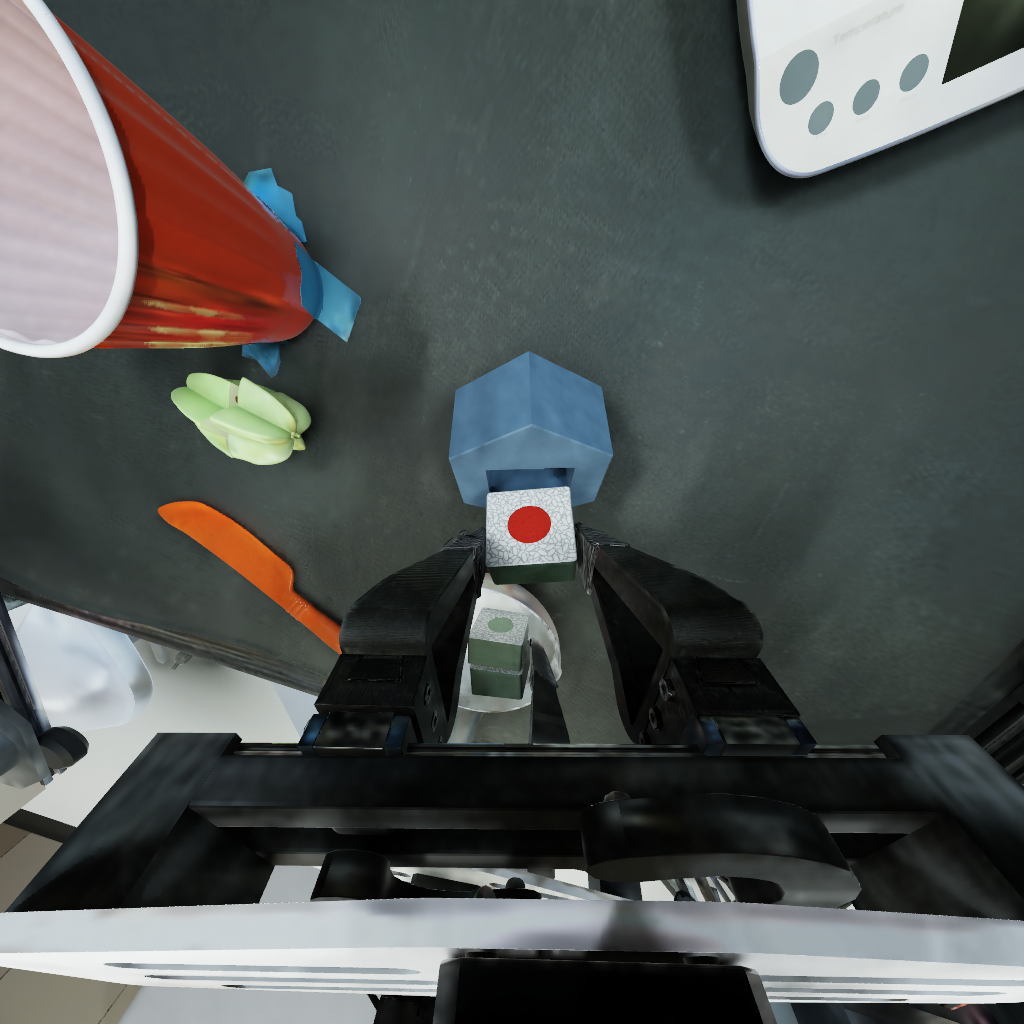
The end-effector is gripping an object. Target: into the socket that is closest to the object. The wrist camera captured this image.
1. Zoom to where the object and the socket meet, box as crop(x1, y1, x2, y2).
crop(440, 430, 620, 610)
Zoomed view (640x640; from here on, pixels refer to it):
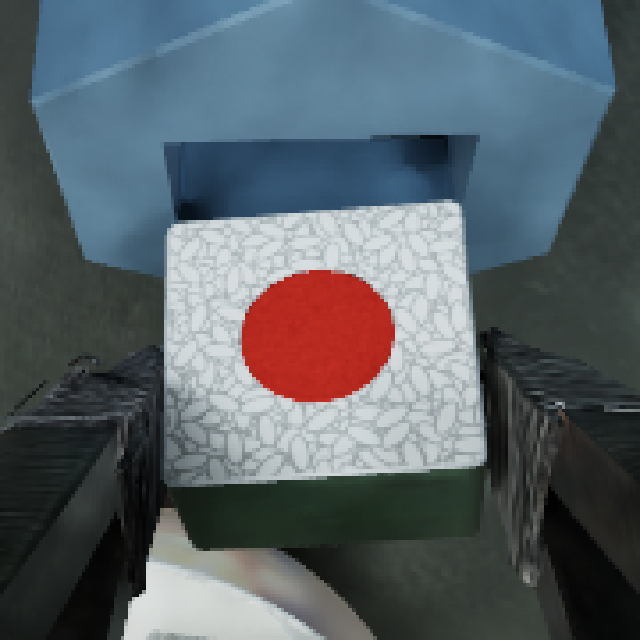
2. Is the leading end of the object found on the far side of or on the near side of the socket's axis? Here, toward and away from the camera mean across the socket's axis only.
far side
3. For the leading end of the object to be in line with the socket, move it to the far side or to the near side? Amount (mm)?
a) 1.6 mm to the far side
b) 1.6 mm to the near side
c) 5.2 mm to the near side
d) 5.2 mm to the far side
c
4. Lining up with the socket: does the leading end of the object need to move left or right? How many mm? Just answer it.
right, 0.3 mm
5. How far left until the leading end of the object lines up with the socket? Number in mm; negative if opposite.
-0.3
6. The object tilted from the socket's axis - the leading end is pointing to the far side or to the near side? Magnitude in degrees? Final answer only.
far side, 7°
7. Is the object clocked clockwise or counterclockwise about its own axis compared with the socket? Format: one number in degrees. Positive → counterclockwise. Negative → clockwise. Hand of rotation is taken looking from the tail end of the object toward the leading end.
5
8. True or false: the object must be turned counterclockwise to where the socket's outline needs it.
False
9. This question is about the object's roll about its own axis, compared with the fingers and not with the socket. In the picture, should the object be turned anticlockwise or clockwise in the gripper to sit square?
clockwise
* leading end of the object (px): [318, 258]
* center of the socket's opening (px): [318, 187]
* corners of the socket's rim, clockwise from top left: [161, 139], [480, 134], [456, 229], [178, 234]
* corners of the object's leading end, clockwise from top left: [165, 218], [461, 197], [457, 294], [193, 311]
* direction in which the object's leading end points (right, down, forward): [0.01, -0.83, 0.56]
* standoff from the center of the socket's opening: 8.0 mm
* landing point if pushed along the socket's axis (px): [316, 207]
